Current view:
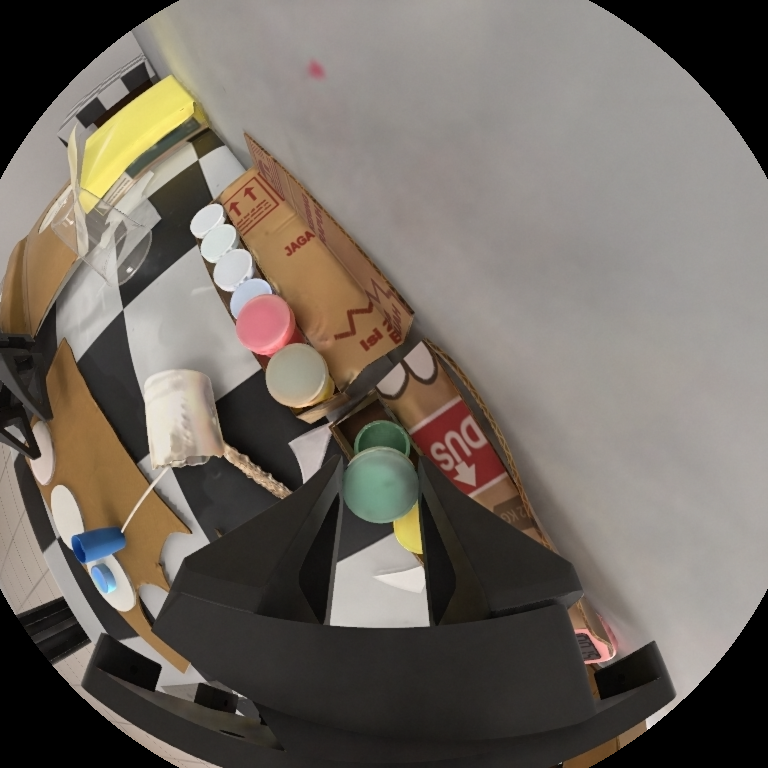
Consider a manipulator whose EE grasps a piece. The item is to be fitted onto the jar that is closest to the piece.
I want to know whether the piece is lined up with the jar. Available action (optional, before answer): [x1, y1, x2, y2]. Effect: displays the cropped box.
[310, 400, 490, 580]
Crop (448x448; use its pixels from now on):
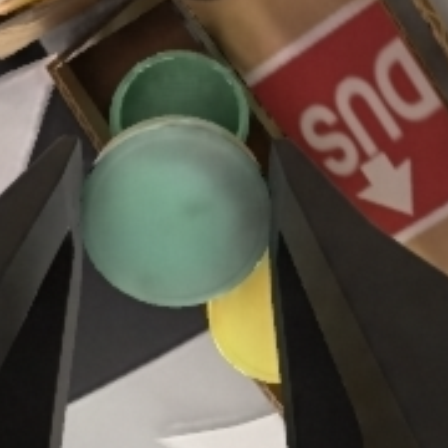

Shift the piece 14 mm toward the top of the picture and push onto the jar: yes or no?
No. Swing the piece's back end 6° toward the top of the picture, pivoting on its leading end. Then make that move, and guide it straight on.

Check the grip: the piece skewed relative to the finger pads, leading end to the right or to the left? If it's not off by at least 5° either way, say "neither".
neither

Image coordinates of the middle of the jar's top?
[179, 120]

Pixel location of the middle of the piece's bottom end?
[176, 204]

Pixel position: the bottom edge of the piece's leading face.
[176, 288]

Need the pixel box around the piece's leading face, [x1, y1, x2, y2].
[85, 115, 267, 287]

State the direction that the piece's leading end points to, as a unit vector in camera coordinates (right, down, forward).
[0.00, 0.04, 1.00]

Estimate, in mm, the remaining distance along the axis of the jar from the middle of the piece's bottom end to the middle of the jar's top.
Hard to tell when looking along the axis: about 3 to 18 mm. A look from the side would settle it.

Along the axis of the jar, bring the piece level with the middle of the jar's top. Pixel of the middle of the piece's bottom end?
[177, 194]
